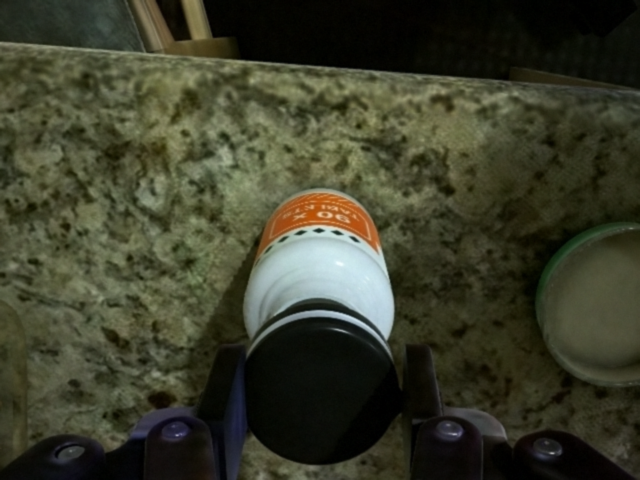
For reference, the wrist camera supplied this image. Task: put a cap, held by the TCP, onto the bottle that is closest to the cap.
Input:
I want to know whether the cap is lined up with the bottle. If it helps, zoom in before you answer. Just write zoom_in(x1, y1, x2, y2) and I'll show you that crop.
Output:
zoom_in(200, 210, 470, 480)
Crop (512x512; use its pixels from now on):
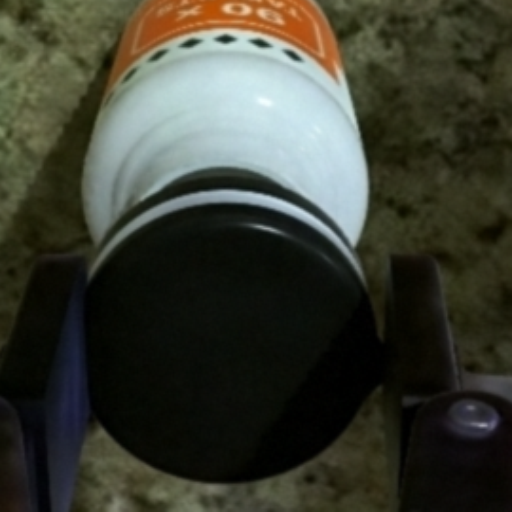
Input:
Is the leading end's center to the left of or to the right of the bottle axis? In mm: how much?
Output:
0 mm
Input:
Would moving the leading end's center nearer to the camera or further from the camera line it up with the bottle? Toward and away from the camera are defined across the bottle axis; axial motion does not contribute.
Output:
Further
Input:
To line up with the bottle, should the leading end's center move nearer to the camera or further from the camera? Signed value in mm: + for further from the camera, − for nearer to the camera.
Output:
2
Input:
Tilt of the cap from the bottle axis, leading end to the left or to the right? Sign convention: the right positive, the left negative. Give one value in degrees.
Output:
-1
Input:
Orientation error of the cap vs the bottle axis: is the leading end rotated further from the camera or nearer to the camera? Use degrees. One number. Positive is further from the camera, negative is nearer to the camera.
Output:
0
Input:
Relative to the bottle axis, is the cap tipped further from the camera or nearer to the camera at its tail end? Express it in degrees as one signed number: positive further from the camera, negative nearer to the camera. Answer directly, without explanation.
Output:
0
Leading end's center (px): (225, 307)
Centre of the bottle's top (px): (223, 252)
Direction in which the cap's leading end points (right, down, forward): [-0.01, -0.28, 0.96]
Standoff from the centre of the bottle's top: 23 mm
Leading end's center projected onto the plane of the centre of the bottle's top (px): (226, 239)
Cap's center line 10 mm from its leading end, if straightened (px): (224, 342)
